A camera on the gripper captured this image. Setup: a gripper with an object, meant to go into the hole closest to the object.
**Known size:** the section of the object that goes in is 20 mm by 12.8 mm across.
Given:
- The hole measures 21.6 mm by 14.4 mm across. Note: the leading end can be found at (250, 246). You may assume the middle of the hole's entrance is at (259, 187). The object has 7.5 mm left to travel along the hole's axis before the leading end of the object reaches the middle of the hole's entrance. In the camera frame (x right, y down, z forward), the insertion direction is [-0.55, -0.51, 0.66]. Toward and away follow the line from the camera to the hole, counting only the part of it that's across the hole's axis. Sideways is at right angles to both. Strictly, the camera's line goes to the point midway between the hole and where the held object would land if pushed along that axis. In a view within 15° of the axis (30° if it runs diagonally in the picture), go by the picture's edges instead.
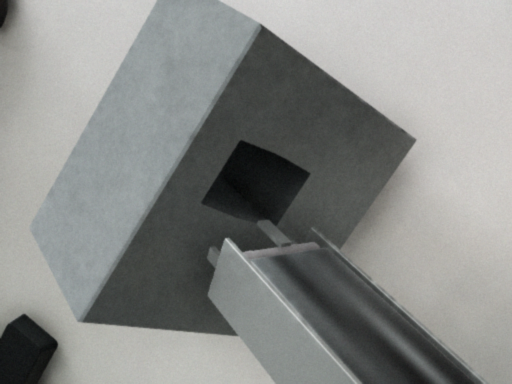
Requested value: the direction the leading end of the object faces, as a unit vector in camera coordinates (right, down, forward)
[-0.55, -0.51, 0.66]

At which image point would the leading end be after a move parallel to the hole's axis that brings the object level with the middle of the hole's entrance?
(228, 224)

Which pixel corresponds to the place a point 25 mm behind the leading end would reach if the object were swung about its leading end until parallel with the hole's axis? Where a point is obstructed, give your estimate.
(340, 341)

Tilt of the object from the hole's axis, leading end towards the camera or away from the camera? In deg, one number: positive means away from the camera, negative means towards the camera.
0.4

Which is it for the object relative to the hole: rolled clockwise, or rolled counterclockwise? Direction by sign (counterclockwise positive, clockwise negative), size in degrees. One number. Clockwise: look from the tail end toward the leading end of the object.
20.6

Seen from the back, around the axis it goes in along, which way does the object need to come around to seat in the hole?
Clockwise
